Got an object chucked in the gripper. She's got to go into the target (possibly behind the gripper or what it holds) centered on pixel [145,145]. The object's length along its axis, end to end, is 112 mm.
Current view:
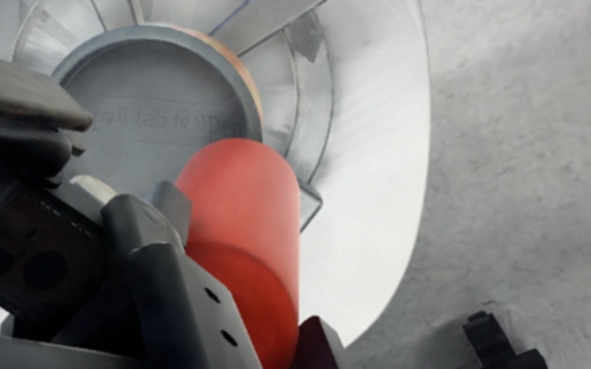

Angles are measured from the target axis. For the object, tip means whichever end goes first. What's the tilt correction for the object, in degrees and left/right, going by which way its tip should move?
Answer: 3° left
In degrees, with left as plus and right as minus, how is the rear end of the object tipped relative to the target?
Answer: +3°
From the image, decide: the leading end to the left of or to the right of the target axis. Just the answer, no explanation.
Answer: right
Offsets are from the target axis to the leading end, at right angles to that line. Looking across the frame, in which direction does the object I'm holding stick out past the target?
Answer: To the right.
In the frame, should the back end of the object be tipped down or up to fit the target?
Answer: up
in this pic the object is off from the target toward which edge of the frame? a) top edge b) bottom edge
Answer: b
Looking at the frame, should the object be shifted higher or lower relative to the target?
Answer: Higher
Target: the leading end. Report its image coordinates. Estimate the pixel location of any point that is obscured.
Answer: (237, 197)
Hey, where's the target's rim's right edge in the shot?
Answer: (249, 147)
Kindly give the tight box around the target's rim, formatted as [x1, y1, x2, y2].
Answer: [44, 39, 248, 245]
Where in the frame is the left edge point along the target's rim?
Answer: (43, 144)
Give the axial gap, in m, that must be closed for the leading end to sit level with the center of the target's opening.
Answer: Can't tell exactly from nearly end-on: roughly 0.0030 to 0.0280 m. A side view would help.
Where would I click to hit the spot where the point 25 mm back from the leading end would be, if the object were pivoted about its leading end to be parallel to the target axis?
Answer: (234, 219)
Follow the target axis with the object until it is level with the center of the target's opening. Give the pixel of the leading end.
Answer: (238, 192)
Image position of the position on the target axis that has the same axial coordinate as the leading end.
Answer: (142, 149)
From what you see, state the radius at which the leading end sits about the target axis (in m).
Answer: 0.0295 m
